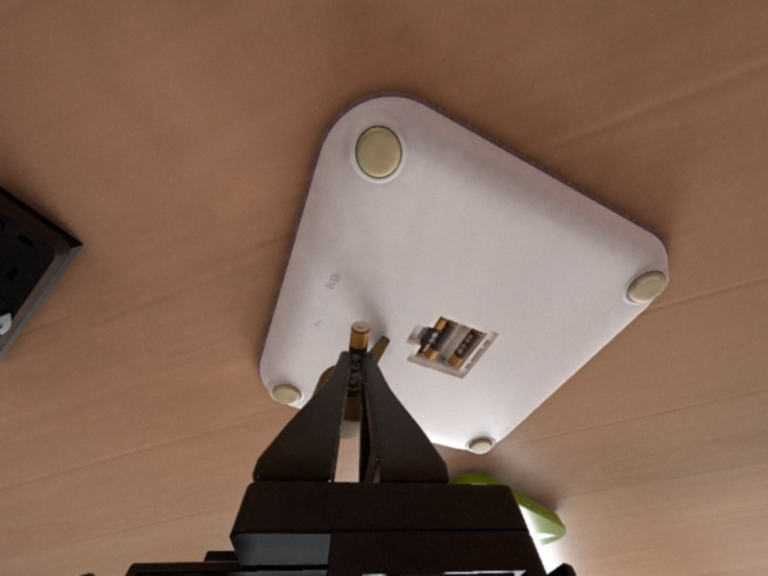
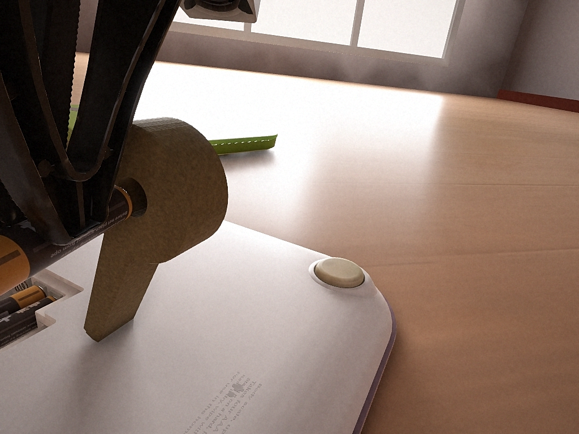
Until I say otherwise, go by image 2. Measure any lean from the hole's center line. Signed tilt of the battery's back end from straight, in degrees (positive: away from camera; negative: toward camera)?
-13°
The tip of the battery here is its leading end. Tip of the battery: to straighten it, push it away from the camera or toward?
Toward
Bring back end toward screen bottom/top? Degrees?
Toward screen top, 6°
